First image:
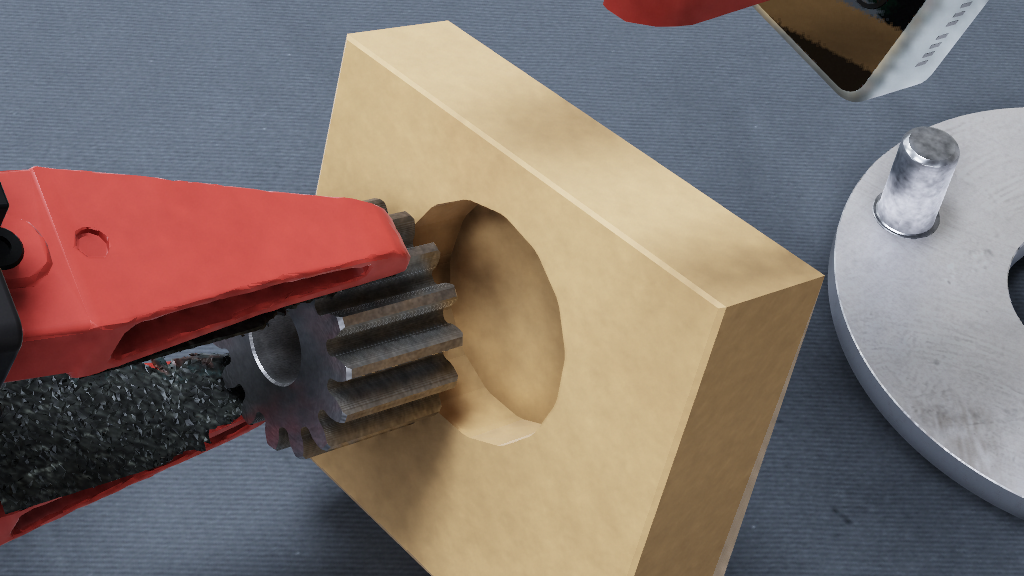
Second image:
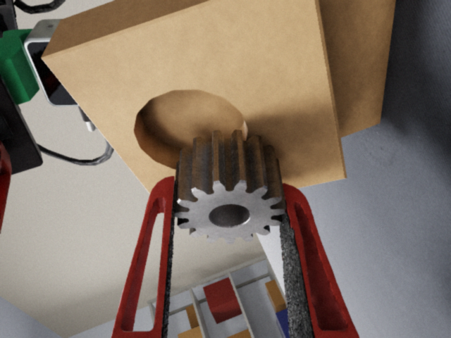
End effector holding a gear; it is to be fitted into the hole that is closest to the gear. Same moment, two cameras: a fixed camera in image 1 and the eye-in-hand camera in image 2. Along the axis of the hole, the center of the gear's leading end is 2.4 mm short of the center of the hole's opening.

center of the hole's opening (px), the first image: (475, 323)
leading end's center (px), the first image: (389, 311)
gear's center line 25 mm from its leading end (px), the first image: (276, 341)
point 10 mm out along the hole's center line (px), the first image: (432, 336)
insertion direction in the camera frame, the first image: [0.73, -0.20, 0.66]
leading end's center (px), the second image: (227, 164)
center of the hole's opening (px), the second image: (191, 134)
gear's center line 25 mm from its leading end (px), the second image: (229, 215)
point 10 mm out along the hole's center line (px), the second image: (190, 153)
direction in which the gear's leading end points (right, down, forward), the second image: [-0.03, -0.76, 0.65]
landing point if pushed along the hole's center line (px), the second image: (227, 160)
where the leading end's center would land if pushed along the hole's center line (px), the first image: (399, 308)
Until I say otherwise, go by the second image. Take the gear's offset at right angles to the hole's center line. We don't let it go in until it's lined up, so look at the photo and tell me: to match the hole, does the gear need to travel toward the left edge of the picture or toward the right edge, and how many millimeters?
Toward the left edge, 14.8 mm
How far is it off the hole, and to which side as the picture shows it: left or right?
14.8 mm to the right
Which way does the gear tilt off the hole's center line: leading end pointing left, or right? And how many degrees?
left, 1 degree
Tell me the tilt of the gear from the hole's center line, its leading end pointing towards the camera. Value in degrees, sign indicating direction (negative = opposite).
0
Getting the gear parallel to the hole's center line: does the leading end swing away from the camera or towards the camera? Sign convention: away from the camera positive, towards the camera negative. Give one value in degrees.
0
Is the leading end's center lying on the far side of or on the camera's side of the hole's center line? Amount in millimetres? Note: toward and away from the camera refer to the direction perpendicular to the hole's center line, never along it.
far side, 14.5 mm
